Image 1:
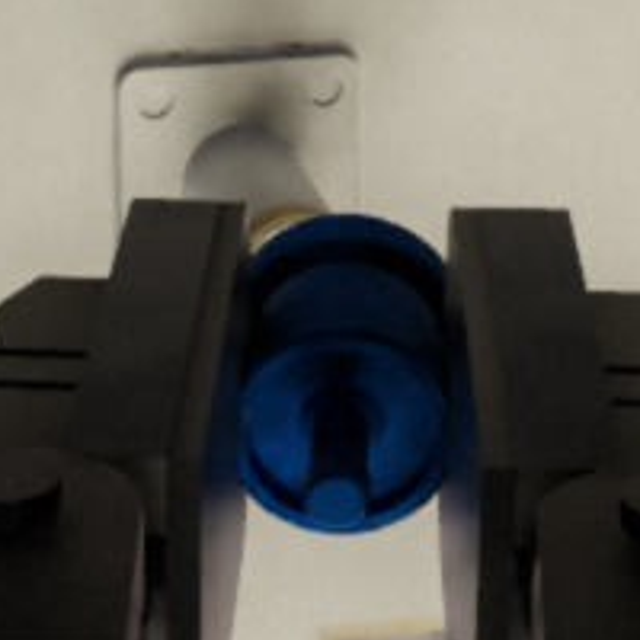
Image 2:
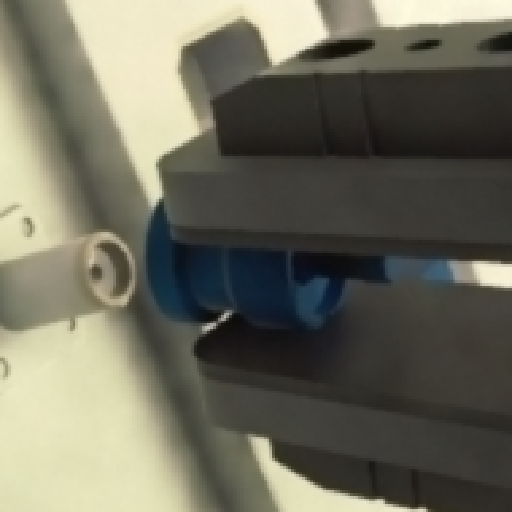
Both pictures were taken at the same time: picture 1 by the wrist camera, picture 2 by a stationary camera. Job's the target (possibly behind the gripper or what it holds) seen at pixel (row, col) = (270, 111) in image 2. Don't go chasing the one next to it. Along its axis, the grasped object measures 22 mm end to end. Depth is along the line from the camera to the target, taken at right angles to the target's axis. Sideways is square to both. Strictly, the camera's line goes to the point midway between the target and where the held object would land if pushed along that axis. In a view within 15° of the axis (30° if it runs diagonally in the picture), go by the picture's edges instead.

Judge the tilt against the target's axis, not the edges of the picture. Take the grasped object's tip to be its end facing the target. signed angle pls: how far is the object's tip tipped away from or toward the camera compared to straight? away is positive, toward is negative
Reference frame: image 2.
-6°
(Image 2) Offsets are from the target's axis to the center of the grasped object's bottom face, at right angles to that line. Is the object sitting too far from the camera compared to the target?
No
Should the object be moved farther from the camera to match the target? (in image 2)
Yes
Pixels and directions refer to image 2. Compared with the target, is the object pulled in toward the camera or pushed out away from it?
Pulled in
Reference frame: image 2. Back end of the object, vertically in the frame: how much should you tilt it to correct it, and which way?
14°, up
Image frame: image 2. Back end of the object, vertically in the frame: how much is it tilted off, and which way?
14°, down
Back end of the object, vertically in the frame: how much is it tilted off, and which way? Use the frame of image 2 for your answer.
14°, down
